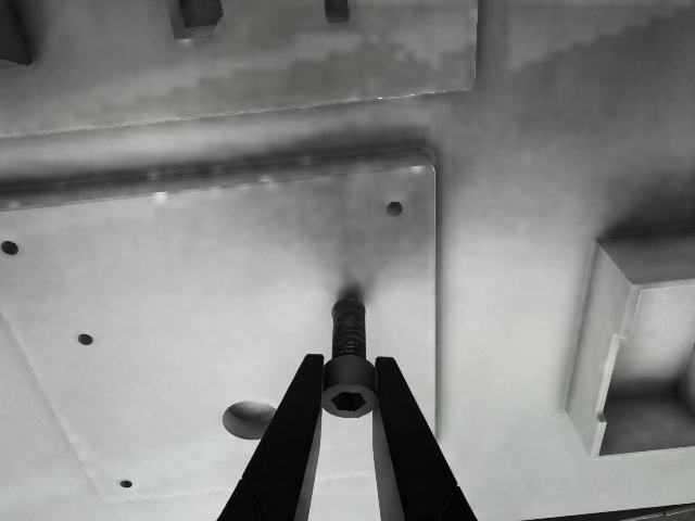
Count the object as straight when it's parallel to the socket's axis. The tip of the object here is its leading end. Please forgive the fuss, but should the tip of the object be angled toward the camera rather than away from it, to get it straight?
No

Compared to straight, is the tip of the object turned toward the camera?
Yes

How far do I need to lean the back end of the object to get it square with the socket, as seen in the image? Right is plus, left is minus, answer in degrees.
4.2°

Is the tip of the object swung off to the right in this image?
Yes.

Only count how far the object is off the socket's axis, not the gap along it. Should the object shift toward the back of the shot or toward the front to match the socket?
Toward the back

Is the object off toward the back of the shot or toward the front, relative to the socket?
Toward the front

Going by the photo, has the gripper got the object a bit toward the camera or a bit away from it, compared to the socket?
A bit toward the camera, 2 mm.
